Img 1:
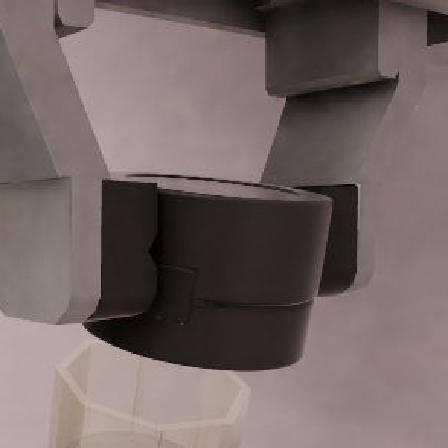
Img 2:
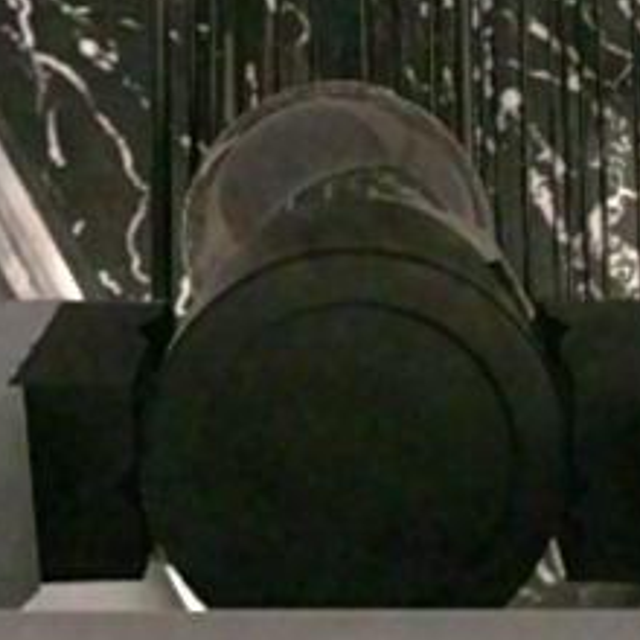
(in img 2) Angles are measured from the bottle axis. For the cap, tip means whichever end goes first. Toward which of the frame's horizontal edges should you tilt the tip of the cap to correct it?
Toward the bottom edge
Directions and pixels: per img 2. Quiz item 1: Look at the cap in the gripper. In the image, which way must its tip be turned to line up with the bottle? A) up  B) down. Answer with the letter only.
B
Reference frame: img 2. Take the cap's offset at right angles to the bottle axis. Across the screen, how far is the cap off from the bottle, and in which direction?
6.2 mm to the left
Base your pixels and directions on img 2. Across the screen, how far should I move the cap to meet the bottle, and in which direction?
6.2 mm to the right
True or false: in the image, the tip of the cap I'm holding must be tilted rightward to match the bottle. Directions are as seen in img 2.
False
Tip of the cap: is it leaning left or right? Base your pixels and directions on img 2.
Right.
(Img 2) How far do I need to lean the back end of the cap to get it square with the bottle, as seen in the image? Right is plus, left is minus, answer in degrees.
6°
